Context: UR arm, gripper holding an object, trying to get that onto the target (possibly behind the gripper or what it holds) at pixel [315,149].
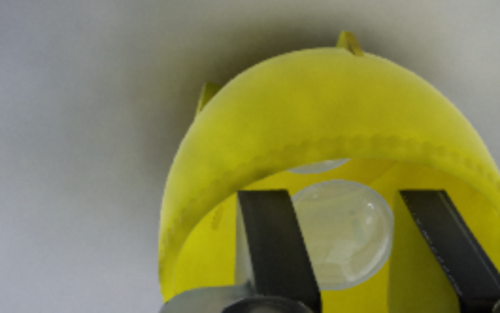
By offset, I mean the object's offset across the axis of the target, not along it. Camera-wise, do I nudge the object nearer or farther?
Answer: farther
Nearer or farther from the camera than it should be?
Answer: nearer
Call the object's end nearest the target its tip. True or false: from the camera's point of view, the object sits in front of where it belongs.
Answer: True
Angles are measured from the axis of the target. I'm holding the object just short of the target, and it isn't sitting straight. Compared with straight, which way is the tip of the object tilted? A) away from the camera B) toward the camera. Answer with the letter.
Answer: A
